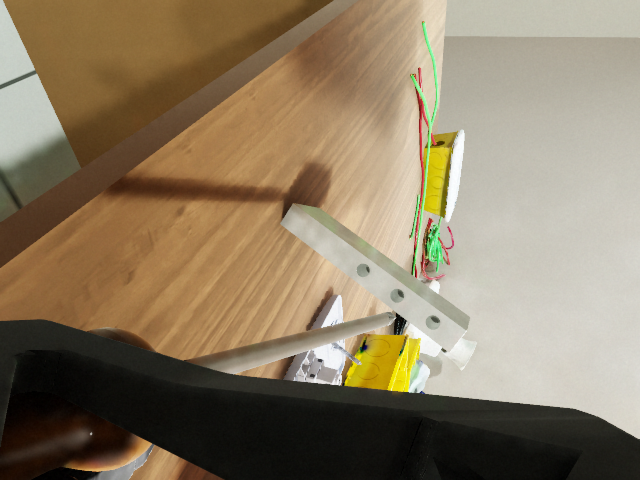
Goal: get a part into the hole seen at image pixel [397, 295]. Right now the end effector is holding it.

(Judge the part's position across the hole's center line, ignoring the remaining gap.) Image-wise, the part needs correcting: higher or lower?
Higher
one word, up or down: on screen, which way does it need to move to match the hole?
up
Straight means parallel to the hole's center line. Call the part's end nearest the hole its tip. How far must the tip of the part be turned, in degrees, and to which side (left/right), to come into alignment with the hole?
8 degrees, left
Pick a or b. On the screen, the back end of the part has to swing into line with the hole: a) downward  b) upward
a
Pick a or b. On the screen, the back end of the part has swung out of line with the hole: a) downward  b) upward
b
